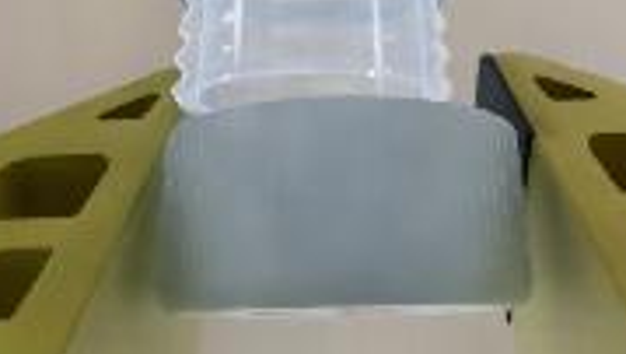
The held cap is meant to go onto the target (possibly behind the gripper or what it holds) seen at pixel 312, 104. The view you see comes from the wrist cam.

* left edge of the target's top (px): (172, 106)

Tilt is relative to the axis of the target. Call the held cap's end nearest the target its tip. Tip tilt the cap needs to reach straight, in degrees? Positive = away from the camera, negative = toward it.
-3°

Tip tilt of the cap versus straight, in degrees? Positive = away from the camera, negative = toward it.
+3°

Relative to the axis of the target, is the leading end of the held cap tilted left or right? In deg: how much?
0 degrees

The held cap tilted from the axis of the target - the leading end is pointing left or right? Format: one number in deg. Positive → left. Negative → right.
0
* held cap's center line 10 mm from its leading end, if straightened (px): (344, 254)
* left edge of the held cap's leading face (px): (170, 143)
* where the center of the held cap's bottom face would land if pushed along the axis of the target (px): (341, 105)
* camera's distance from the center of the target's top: 8.2 cm
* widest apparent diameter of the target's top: 281 px
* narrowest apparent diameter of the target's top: 57 px
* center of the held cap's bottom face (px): (342, 141)
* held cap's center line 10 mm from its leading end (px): (343, 253)
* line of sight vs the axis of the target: 79 degrees
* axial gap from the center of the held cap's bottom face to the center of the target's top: 4 mm
